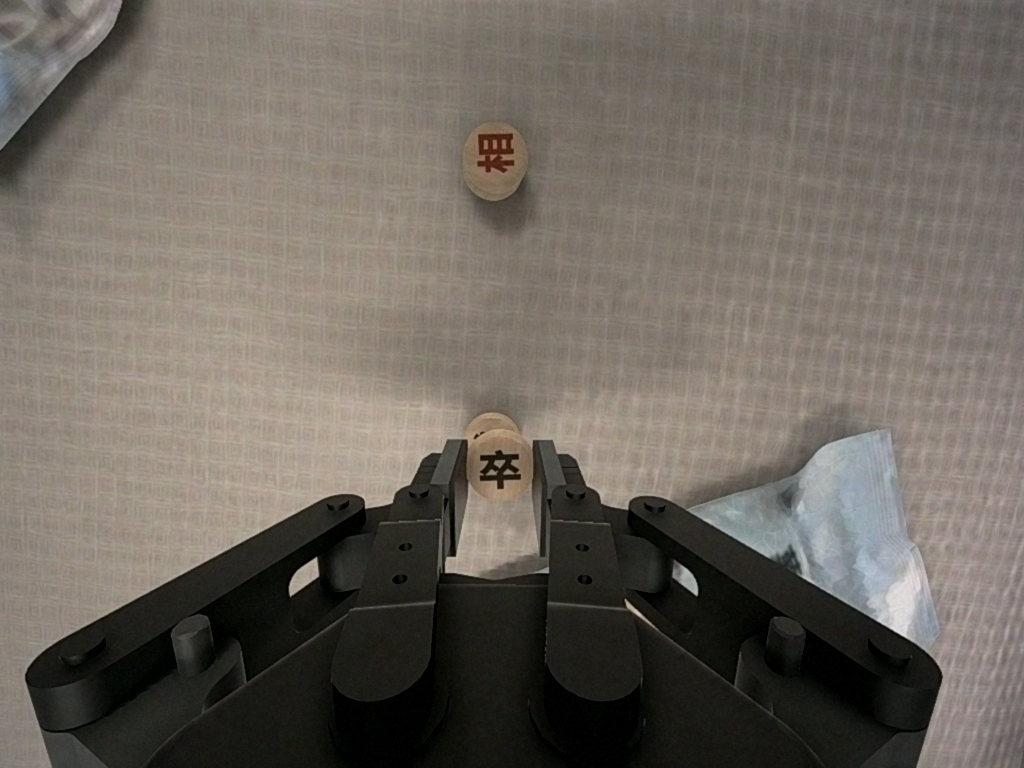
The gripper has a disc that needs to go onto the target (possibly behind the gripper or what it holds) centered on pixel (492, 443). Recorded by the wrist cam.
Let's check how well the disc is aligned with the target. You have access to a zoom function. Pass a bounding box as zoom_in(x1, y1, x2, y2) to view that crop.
zoom_in(450, 380, 580, 510)
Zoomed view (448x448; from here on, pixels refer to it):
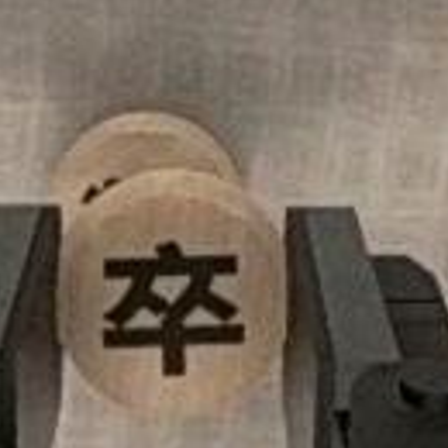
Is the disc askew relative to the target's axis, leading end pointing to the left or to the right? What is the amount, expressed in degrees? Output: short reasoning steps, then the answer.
Leading end at (173, 274)
10 mm back along its center line: (172, 306)
If it were straight, that would be at (174, 305)
The difference has a component of 2.1 px to the left
At about 10.16 px/mm, that's 2.1 / 10.16 = 0.2 mm
Its tail end leans asin(0.2 / 10) = 1° that way, so its leading end points to the right
=> right, 1°
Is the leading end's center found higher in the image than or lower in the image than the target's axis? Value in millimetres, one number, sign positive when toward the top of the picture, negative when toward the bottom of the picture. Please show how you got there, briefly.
Leading end at (173, 274), target at (145, 219)
Gap along the axis ≈ 30.5 mm
Pushed straight on, it lands at (172, 201)
Its miss has a component of 18.5 px toward the top of the picture
Scale that way ≈ 7.84 px/mm
Offset = 18.5 / 7.84 = 2.4 mm
=> 2.4
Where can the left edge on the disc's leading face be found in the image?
(61, 274)
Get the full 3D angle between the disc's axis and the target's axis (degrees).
2°
